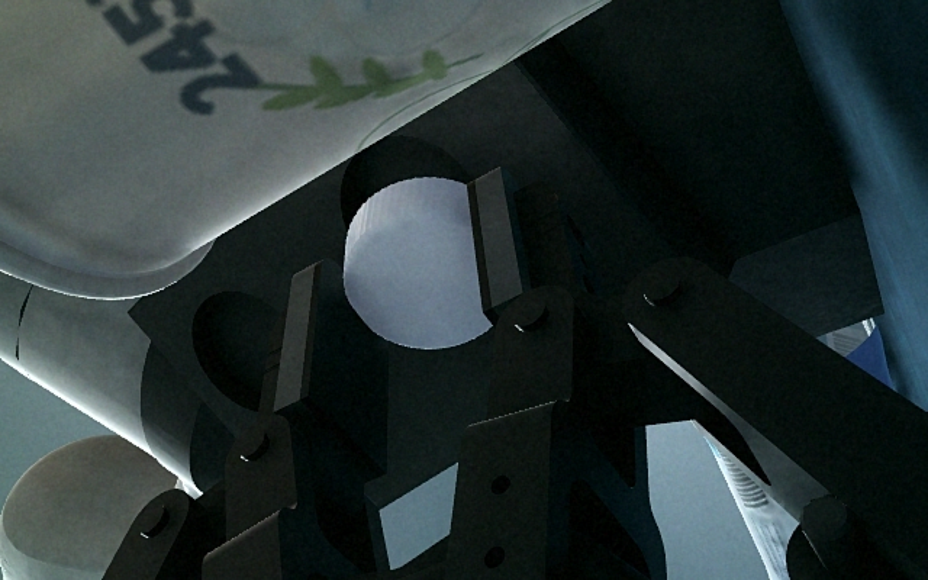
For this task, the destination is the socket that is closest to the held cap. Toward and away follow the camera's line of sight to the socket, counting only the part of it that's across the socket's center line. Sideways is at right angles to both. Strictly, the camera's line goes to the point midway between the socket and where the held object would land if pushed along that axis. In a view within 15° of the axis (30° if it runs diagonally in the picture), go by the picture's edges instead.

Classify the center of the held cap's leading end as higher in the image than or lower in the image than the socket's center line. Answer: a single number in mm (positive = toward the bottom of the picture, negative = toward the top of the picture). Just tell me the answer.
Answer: 7.9
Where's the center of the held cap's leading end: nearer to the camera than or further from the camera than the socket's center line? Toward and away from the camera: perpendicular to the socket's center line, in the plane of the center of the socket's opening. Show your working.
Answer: Leading end at (429, 249), socket at (410, 213)
Gap along the axis ≈ 18.3 mm
Pushed straight in, it lands at (467, 216)
Its miss has a component of 42.7 px nearer to the camera
Scale that way ≈ 4.05 px/mm
Offset = 42.7 / 4.05 = 10.5 mm
Answer: Nearer
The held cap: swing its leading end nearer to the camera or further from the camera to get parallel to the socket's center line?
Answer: Nearer
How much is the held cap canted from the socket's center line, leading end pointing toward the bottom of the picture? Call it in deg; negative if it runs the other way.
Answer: -24
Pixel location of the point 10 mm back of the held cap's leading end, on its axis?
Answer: (429, 279)
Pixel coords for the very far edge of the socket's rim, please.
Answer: (361, 254)
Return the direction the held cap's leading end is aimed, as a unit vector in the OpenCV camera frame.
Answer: [-0.02, -0.59, 0.81]
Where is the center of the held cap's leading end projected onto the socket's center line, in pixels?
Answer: (369, 245)
